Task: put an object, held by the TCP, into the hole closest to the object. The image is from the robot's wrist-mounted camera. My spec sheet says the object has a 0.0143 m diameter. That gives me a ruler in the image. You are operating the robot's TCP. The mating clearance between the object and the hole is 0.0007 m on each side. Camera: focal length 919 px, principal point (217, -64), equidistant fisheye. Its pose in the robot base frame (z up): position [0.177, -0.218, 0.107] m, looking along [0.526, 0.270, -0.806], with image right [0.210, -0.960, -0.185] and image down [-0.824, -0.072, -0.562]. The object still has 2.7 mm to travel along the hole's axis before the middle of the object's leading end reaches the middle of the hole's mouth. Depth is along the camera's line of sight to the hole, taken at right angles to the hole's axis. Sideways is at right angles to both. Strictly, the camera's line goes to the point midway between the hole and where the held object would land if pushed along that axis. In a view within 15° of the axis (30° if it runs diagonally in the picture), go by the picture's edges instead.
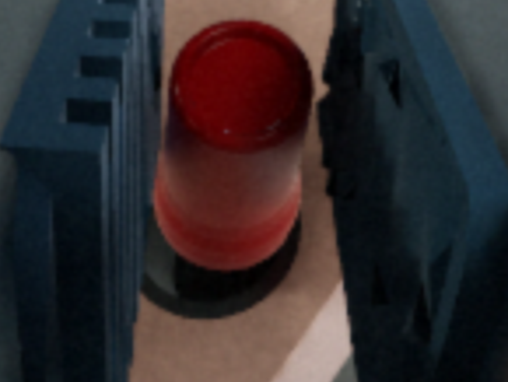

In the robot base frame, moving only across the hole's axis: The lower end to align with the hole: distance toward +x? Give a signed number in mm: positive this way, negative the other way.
-2.3

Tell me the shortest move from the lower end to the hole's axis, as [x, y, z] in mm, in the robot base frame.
[-2.3, 1.8, 0.0]

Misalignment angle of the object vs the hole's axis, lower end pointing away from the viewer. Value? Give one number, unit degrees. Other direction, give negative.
9

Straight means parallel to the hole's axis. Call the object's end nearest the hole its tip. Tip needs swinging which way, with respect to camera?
Toward the camera.

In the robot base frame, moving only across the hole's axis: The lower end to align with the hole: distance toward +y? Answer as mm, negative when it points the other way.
1.8

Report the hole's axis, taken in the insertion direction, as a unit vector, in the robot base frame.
[0.00, 0.00, -1.00]

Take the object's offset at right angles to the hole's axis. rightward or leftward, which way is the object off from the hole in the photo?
rightward

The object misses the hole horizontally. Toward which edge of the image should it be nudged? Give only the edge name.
left

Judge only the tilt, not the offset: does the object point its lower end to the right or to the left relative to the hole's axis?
left
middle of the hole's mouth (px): (208, 229)
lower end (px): (225, 202)
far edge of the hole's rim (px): (171, 171)
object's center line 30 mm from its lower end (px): (240, 93)
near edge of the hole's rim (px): (246, 290)
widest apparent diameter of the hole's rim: 150 px
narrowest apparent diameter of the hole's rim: 140 px
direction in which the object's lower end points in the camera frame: [-0.03, 0.52, 0.85]
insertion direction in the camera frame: [0.18, 0.56, 0.81]
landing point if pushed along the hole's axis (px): (229, 211)
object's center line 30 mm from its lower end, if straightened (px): (151, 74)
